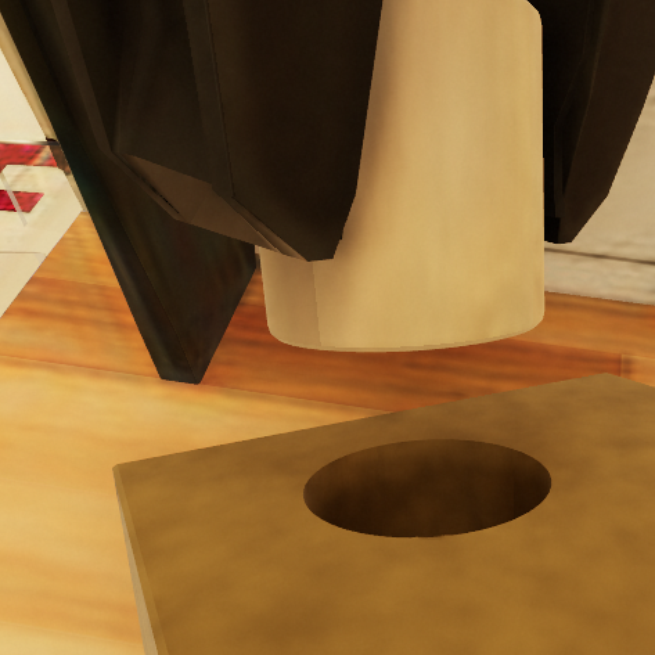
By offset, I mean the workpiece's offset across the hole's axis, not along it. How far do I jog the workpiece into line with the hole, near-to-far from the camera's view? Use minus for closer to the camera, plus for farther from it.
+7.0 mm
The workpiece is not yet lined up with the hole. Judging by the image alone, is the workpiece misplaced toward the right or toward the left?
Toward the left
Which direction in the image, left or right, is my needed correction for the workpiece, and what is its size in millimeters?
Right, 1.4 mm
